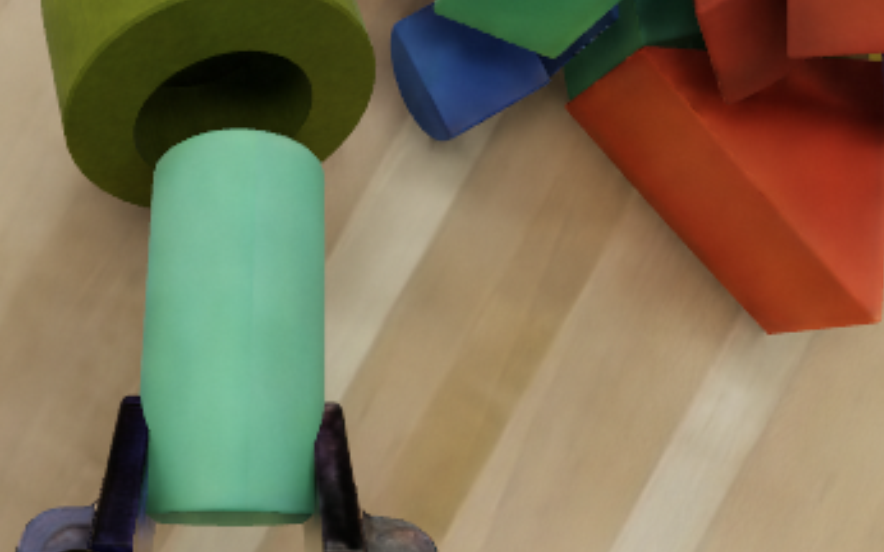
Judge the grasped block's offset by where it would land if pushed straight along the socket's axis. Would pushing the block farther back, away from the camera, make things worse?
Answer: Yes

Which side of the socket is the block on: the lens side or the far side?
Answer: the far side

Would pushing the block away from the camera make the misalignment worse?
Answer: Yes

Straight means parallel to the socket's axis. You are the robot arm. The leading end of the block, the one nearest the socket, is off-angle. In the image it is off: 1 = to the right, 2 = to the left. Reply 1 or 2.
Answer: 1

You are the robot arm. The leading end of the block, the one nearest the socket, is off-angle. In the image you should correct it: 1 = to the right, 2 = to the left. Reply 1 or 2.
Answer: 2

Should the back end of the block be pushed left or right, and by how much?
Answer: Right, 14°
